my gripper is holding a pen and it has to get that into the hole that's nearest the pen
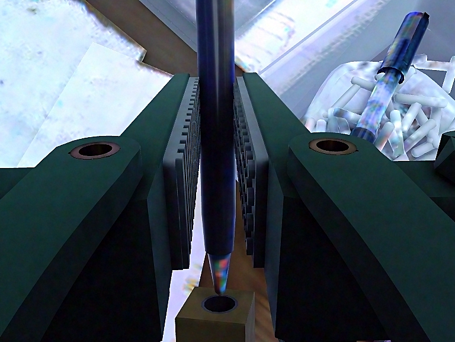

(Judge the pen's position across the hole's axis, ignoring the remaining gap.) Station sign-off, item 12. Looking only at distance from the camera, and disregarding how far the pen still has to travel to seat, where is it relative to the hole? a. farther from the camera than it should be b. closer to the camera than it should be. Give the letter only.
a
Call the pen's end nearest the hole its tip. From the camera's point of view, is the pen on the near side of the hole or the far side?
The far side.
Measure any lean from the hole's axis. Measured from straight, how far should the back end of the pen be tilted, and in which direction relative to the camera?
4°, away from the camera
